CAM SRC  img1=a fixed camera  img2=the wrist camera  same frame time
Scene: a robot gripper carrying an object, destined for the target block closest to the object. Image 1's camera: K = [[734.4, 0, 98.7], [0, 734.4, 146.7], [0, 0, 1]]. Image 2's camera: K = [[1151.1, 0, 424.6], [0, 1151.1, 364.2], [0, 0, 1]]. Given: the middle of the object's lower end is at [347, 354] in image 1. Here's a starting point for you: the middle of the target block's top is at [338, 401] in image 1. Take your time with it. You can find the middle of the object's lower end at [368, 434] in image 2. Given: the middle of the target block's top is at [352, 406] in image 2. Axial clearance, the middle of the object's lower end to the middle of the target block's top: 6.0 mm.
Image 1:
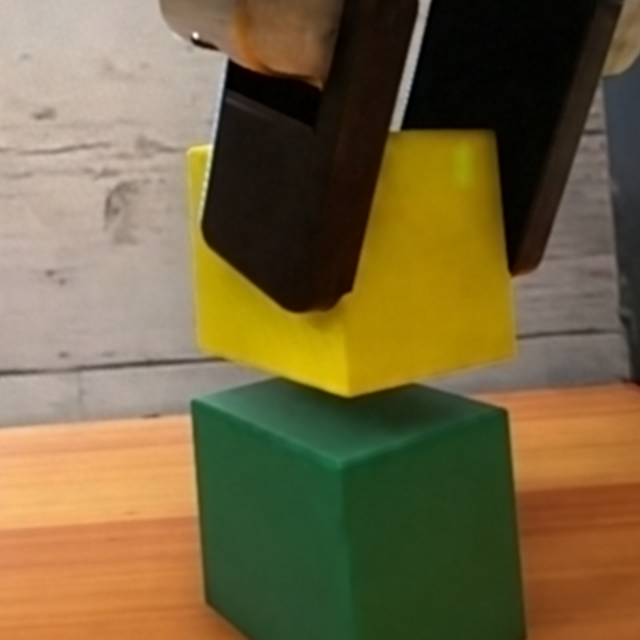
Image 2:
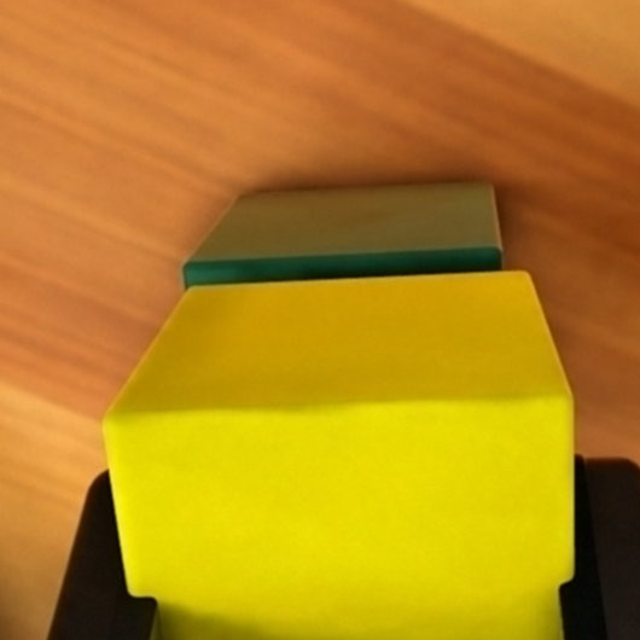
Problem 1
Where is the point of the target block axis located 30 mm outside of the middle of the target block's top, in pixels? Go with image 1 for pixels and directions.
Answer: [321, 178]
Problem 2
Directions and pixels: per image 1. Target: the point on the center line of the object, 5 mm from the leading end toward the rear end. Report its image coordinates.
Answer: [345, 317]
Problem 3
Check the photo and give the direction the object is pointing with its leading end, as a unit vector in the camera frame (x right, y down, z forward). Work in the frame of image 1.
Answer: [0.05, 1.00, -0.05]
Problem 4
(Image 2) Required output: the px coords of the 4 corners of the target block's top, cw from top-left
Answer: [177, 262], [504, 247], [513, 538], [216, 548]
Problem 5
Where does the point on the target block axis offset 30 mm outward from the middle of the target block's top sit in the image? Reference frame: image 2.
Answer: [316, 574]
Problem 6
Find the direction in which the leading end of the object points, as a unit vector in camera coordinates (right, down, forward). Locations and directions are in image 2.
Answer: [-0.01, -0.34, 0.94]
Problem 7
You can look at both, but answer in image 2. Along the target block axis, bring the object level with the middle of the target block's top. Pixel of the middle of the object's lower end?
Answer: [373, 408]
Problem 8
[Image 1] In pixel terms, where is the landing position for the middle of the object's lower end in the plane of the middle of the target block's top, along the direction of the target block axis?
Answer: [351, 399]
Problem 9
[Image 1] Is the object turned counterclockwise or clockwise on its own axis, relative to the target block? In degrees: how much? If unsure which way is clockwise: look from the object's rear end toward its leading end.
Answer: 0°
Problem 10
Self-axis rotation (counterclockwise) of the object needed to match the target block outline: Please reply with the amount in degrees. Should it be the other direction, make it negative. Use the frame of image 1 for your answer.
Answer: 0
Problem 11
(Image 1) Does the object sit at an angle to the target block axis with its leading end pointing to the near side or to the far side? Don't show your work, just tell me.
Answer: Near side
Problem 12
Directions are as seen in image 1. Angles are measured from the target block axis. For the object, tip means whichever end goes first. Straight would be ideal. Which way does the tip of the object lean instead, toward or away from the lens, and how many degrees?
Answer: Toward the lens, 2°
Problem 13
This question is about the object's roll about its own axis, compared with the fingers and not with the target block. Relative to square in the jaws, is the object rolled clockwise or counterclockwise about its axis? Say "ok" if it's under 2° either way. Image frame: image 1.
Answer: ok
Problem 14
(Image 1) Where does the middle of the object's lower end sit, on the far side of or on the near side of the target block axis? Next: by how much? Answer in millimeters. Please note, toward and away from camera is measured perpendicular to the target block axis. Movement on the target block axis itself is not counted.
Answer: Far side, 1.2 mm
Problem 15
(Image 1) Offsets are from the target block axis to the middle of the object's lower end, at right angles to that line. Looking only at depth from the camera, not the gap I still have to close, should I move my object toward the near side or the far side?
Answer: Toward the near side.
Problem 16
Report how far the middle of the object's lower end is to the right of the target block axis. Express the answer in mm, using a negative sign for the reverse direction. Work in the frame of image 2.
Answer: 1.9
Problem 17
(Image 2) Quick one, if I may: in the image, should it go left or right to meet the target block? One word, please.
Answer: left
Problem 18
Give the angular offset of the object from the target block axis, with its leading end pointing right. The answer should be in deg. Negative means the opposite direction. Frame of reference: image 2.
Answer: -2
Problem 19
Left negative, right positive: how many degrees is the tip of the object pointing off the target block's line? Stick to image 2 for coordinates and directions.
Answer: -2°
